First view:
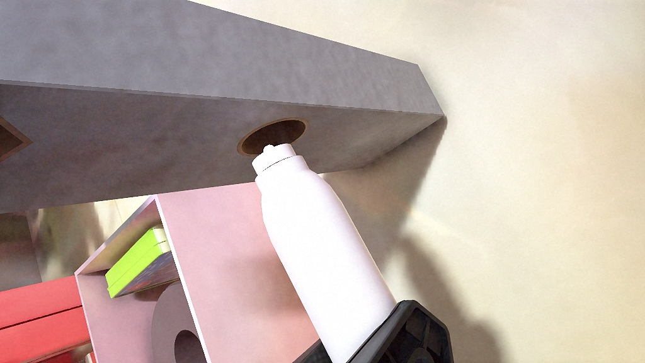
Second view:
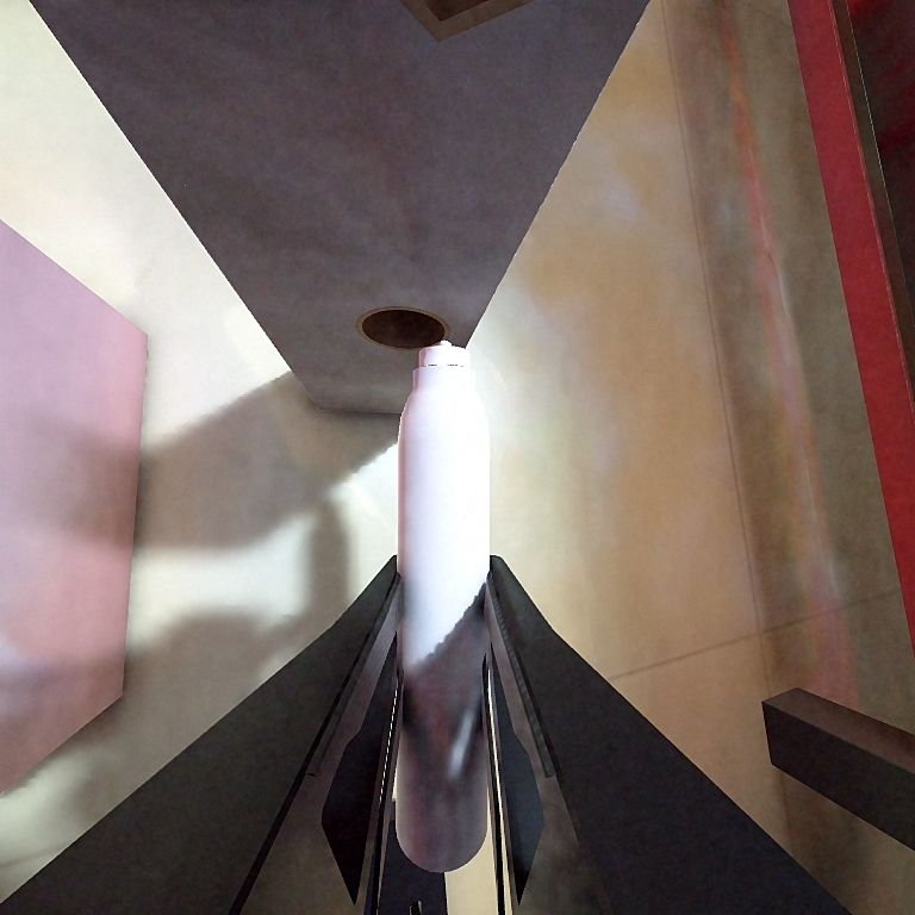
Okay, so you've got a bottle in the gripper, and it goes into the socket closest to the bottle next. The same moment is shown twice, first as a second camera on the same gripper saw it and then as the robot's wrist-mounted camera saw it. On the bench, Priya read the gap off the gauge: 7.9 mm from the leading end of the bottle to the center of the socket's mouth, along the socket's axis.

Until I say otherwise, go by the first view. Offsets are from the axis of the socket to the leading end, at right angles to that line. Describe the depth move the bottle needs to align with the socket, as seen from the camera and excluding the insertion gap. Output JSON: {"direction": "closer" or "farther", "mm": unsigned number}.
{"direction": "farther", "mm": 16}
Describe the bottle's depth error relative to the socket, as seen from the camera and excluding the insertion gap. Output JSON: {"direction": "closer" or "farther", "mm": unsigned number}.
{"direction": "closer", "mm": 16}
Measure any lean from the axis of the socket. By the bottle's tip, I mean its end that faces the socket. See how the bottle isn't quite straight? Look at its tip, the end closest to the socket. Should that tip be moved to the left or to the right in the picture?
Right
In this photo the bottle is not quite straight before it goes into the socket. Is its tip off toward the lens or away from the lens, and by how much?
Toward the lens, 4°
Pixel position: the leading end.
(266, 145)
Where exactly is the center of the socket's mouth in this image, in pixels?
(274, 138)
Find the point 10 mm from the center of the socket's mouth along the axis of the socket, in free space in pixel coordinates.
(284, 163)
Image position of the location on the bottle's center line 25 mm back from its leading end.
(306, 220)
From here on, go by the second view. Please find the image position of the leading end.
(444, 340)
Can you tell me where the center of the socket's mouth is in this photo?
(404, 331)
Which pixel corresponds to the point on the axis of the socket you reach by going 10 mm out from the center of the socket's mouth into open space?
(403, 365)
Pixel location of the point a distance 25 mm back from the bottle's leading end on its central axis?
(444, 440)
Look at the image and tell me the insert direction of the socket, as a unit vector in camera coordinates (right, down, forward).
[0.00, -0.99, 0.12]
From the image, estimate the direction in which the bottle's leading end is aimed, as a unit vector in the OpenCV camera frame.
[0.01, -1.00, -0.01]
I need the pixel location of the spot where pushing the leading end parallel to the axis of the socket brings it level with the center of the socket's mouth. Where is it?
(444, 311)
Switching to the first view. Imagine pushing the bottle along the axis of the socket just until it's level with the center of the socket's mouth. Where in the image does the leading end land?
(257, 122)
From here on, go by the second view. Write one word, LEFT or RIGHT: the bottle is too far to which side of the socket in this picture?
RIGHT
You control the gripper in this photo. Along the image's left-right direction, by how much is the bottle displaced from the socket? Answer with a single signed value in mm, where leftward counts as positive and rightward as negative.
-11 mm
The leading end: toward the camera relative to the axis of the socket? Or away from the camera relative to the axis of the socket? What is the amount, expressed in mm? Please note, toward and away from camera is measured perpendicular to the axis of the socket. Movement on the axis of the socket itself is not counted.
12 mm toward
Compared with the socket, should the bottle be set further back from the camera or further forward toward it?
Further back
